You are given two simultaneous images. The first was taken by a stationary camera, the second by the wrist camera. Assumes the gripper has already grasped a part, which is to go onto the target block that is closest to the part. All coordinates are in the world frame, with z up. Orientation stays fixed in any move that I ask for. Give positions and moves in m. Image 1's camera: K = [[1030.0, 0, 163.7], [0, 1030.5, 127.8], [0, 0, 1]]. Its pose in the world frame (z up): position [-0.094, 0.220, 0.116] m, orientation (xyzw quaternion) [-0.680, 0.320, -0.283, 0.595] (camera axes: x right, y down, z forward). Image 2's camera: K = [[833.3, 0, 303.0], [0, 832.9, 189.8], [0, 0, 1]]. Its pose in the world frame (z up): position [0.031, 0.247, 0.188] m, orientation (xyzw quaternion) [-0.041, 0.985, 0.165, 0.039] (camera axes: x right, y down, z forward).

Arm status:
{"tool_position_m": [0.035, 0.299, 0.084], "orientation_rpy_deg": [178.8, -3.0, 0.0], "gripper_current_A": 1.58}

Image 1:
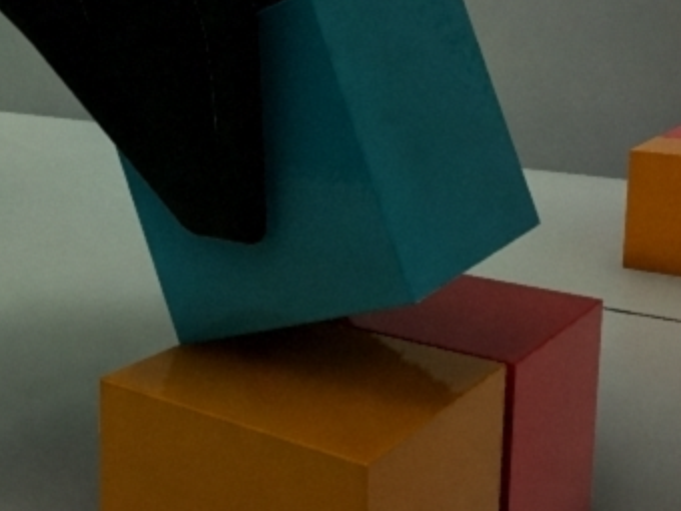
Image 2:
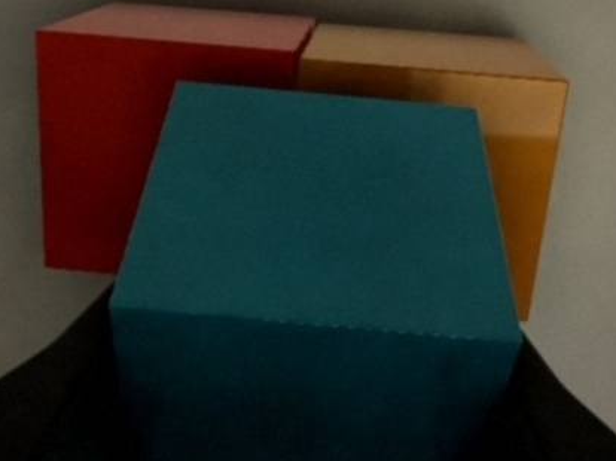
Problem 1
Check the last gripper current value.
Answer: 1.58 A
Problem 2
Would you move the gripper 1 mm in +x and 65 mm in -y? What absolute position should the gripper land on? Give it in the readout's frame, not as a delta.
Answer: [0.036, 0.234, 0.084]
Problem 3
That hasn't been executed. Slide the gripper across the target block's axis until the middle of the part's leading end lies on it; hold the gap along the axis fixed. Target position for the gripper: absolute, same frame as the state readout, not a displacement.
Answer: [0.020, 0.299, 0.084]
